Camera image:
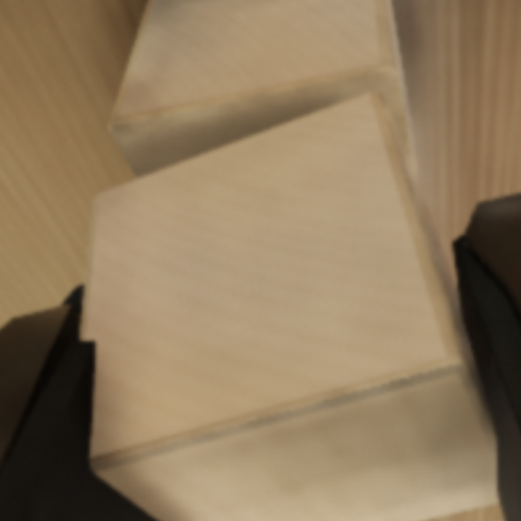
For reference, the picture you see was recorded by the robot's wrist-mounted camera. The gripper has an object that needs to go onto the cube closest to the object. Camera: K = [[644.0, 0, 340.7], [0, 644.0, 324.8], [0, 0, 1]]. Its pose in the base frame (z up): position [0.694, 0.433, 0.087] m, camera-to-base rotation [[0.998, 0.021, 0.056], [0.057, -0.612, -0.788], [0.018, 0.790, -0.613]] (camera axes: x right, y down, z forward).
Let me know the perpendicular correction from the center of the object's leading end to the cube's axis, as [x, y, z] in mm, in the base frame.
[-0.9, -0.1, 0.0]
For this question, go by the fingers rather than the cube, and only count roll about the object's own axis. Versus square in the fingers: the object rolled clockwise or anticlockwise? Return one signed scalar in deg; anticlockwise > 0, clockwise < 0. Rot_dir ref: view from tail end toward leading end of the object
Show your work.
Across its leading end, its midline runs from (172, 280) to (424, 192)
Square in the fingers, that would run from (162, 268) to (427, 207)
So it's rolled about 9° anticlockwise
=> +9
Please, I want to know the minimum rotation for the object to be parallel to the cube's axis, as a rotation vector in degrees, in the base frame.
[-1, -6, 0]
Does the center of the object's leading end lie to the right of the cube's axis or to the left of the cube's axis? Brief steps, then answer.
Leading end at (292, 238), cube at (286, 206)
Gap along the axis ≈ 5.4 mm
Pushed straight on, it lands at (293, 206)
Its miss has a component of 7.8 px to the right
Scale that way ≈ 8.5 px/mm
Offset = 7.8 / 8.5 = 0.9 mm
=> right
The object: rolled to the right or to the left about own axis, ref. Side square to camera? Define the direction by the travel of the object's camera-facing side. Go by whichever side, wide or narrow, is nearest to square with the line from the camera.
left
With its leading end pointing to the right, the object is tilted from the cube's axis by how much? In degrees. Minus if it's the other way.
-6
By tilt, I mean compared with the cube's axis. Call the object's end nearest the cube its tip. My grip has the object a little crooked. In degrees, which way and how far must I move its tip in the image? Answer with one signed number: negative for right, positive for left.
-6°
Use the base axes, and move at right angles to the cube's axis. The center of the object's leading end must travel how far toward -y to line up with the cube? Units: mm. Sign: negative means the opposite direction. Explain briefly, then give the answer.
Move to the right ≈ -0.9 mm, along [1.00, -0.04, 0.00]
Move away from the viewer ≈ 0.1 mm, along [-0.04, -1.00, 0.00]
y: -0.9 × -0.04 + 0.1 × -1.0 = -0.1 mm
=> +0.1
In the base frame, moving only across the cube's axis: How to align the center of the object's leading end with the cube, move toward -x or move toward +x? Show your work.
Move to the right ≈ -0.9 mm, along [1.00, -0.04, 0.00]
Move away from the viewer ≈ 0.1 mm, along [-0.04, -1.00, 0.00]
x: -0.9 × 1.0 + 0.1 × -0.04 = -0.9 mm
=> -x
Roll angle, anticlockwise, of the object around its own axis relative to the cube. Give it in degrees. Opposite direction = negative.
+8
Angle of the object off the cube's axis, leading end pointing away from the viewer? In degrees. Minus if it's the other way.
-1
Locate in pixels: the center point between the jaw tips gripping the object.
(308, 338)
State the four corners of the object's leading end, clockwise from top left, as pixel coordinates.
(89, 194), (384, 77), (451, 273), (231, 344)
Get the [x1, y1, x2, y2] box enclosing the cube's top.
[100, 65, 432, 304]
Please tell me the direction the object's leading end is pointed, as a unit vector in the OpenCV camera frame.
[-0.13, -0.80, 0.58]
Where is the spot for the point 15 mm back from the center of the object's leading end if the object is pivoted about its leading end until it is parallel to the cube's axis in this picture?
(288, 346)
